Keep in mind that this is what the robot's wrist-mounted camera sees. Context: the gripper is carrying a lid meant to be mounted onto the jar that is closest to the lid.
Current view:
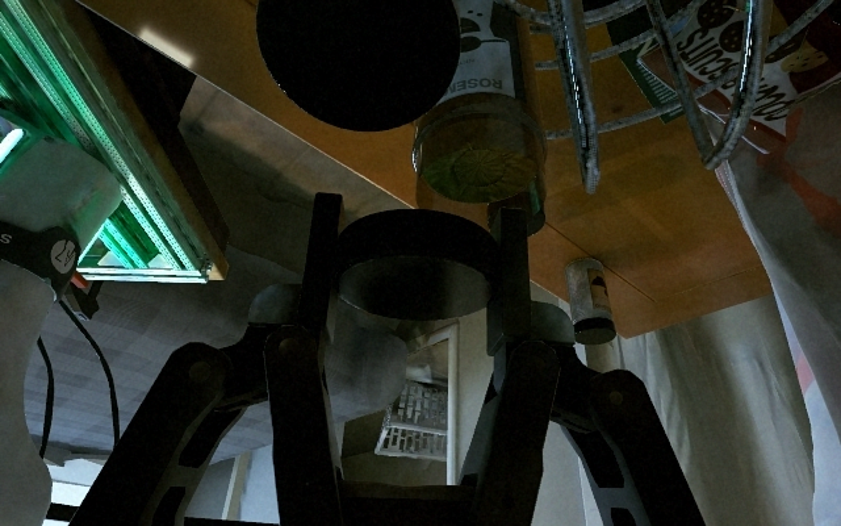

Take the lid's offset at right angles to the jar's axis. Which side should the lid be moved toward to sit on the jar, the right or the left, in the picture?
right
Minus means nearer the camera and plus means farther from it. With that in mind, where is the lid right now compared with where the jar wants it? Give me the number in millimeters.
-1.2 mm
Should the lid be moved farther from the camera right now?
Yes
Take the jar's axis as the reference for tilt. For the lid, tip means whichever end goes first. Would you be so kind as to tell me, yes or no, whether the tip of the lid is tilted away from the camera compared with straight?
No
